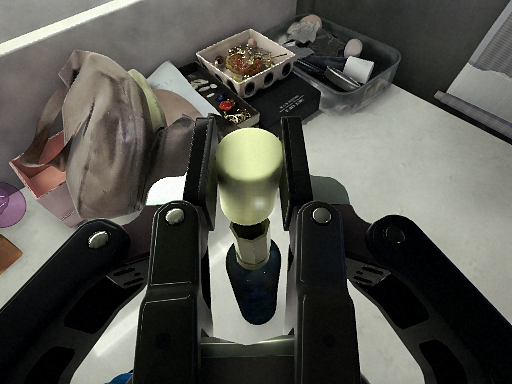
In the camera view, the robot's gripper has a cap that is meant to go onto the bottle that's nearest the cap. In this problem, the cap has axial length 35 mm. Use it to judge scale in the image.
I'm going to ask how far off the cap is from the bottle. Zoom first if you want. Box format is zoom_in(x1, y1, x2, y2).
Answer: zoom_in(170, 130, 320, 280)
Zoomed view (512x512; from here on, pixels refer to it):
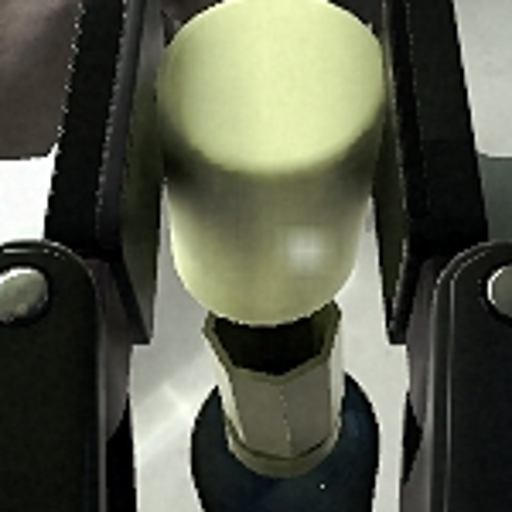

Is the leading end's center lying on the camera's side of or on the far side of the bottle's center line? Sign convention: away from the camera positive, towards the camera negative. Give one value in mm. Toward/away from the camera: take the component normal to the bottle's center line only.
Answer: 3

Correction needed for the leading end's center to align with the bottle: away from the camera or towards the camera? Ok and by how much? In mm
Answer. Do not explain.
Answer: Towards, 3 mm

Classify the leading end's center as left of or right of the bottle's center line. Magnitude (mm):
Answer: Right, 1 mm

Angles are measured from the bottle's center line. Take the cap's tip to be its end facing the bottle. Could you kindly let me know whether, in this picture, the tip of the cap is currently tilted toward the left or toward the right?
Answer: The tip is tilted toward the left.

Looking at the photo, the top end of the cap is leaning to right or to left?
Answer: right

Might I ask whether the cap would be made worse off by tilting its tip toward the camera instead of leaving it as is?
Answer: No

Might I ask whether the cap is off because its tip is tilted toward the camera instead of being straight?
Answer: No

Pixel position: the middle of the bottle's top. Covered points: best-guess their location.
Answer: (272, 321)

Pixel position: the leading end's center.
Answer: (266, 244)

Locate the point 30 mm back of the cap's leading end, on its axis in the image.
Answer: (266, 106)

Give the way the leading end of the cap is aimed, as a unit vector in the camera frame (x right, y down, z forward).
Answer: [-0.02, 0.52, 0.85]

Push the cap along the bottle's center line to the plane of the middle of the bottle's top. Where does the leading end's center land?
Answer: (275, 306)

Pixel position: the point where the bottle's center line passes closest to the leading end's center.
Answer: (263, 260)
